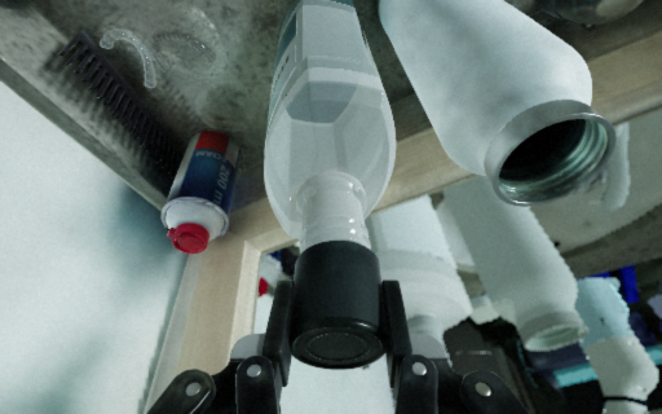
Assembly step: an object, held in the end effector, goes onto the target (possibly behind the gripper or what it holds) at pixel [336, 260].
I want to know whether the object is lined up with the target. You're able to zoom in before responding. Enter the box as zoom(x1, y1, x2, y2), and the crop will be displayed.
zoom(240, 210, 440, 410)
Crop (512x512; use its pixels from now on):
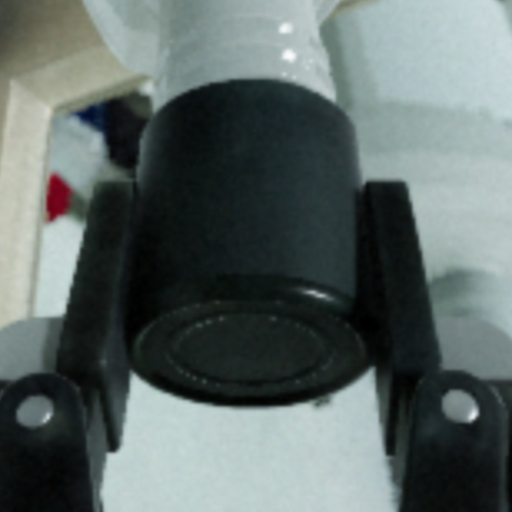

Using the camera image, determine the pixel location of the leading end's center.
(249,149)

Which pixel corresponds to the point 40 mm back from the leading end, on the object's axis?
(248,352)

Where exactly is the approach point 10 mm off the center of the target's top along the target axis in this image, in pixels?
(249,172)

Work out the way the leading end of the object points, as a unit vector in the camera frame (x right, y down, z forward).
[0.02, -0.67, 0.74]

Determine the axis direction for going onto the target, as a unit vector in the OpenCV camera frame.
[-0.07, -0.71, 0.70]

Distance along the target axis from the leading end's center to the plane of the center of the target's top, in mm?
5 mm

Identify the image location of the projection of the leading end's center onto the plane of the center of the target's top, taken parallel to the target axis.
(247,126)

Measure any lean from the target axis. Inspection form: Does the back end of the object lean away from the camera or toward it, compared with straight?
The back end leans 3° toward the camera.

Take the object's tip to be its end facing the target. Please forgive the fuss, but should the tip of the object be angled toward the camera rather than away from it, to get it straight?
Yes

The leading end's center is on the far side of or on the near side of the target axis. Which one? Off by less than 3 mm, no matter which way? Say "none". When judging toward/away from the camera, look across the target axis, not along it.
none

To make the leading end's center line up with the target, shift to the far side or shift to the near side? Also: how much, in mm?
far side, 1 mm
